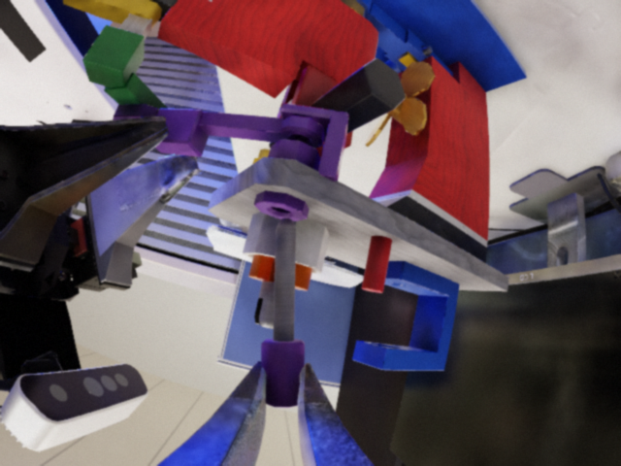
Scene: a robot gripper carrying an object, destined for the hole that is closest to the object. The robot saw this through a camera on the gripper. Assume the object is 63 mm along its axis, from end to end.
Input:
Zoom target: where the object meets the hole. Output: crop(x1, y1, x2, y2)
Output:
crop(200, 180, 340, 320)
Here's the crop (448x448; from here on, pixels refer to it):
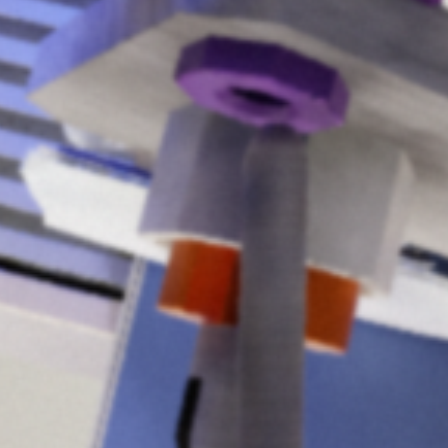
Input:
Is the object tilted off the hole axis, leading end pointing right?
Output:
no
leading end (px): (277, 126)
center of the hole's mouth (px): (257, 103)
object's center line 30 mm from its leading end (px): (270, 404)
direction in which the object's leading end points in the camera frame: [0.01, -0.98, 0.21]
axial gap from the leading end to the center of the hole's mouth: 2 mm
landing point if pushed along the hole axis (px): (282, 107)
